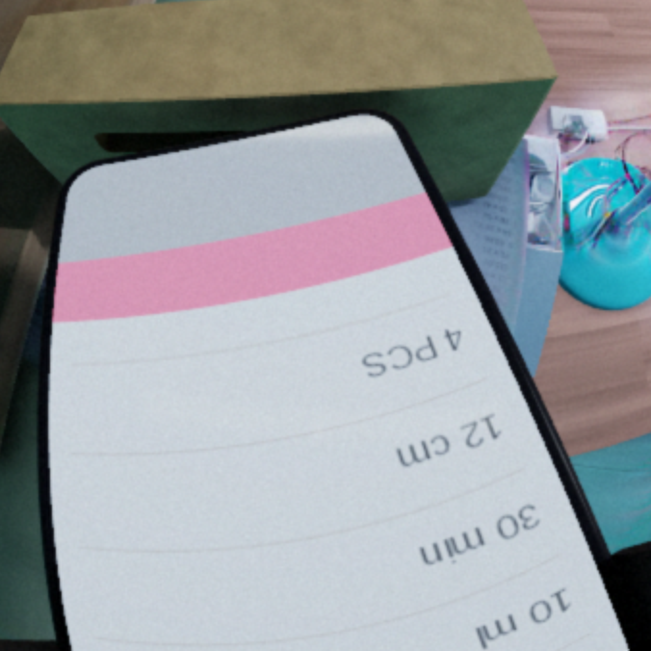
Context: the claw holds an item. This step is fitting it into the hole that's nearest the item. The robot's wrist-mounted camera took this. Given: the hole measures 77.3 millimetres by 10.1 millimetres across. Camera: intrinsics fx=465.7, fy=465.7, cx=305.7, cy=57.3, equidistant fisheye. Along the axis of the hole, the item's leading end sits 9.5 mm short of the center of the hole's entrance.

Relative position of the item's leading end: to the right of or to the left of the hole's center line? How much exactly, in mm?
left, 1.5 mm
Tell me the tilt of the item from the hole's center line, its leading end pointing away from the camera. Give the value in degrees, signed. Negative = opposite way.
+14
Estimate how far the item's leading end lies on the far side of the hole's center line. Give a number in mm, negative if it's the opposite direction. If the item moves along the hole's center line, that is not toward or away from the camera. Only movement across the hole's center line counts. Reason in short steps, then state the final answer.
Leading end at (227, 145), hole at (234, 141)
Gap along the axis ≈ 9.5 mm
Pushed straight in, it lands at (230, 109)
Its miss has a component of 31.2 px nearer to the camera
Scale that way ≈ 2.22 px/mm
Offset = 31.2 / 2.22 = 14.1 mm
Answer: -14.1
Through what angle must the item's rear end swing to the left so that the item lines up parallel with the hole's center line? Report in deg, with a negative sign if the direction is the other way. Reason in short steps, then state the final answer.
Leading end at (227, 145)
50 mm back along its center line: (263, 369)
If it were straight, that would be at (215, 381)
The difference has a component of 45.5 px to the right
At about 6.08 px/mm, that's 45.5 / 6.08 = 7.5 mm
Its rear end leans asin(7.5 / 50) = 9° that way, so its leading end points to the left
Answer: +9
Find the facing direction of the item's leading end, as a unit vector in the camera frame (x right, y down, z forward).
[-0.21, -0.58, 0.79]
